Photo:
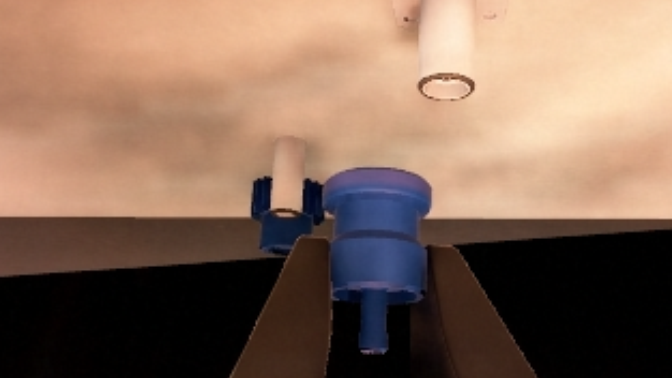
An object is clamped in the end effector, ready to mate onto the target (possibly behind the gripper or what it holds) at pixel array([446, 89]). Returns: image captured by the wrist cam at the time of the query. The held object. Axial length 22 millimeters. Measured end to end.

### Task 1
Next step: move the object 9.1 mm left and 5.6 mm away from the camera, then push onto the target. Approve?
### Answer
Not yet. That move goes the wrong way. Tilt the object's rear end 3° away from the camera, pivoting on its leading end. Move the object 9.1 mm right and 5.6 mm away from the camera. Then push it straight on.
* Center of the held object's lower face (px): (377, 186)
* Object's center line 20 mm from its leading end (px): (373, 337)
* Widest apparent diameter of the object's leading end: 109 px
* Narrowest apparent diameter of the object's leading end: 38 px
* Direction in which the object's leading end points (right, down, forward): [0.02, -0.96, 0.27]
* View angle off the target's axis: 65°
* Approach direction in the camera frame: [0.04, -0.98, 0.21]
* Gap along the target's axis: 16.7 mm
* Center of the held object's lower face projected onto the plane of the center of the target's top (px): (382, 70)
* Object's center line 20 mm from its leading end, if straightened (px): (371, 338)
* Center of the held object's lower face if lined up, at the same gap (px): (444, 200)
